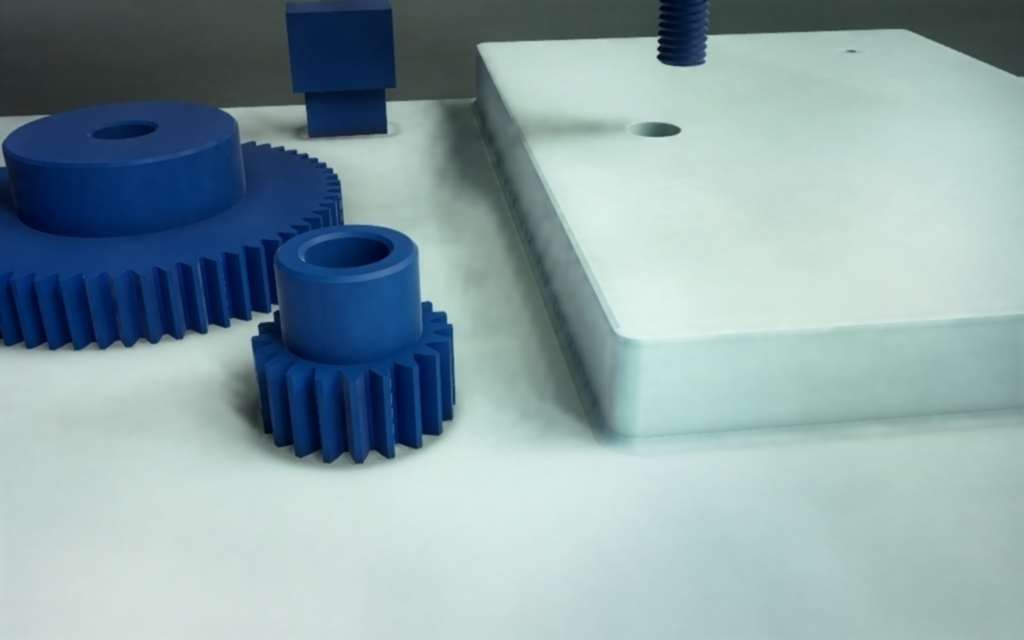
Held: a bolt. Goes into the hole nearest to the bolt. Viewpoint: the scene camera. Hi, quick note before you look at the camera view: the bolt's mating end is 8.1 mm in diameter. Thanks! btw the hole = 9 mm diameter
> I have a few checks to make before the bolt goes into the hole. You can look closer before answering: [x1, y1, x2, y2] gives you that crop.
[580, 0, 790, 210]
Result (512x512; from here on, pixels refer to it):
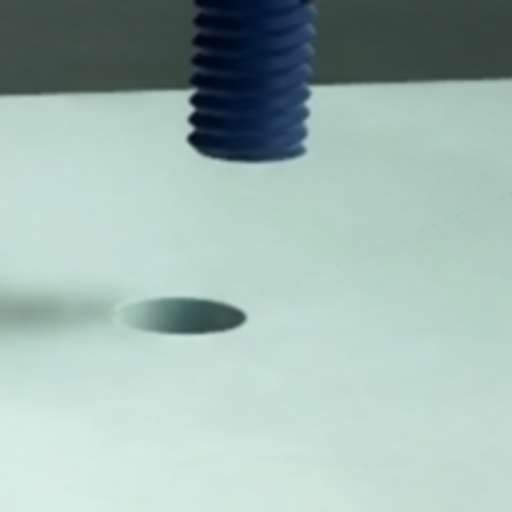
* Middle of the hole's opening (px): (179, 314)
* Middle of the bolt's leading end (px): (246, 148)
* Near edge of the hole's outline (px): (177, 332)
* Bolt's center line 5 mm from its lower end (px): (251, 73)
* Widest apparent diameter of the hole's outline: 130 px
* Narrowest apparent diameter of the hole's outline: 36 px
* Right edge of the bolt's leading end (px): (307, 150)
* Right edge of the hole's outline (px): (245, 316)
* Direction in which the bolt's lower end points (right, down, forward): [0.01, 0.89, 0.46]
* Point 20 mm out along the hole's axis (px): (195, 19)
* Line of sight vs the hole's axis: 74°
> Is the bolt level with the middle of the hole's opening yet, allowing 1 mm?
No
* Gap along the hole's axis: 12 mm
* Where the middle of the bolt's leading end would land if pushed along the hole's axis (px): (235, 314)
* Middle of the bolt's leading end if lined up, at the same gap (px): (188, 148)
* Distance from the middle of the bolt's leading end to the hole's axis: 4 mm
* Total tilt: 1°
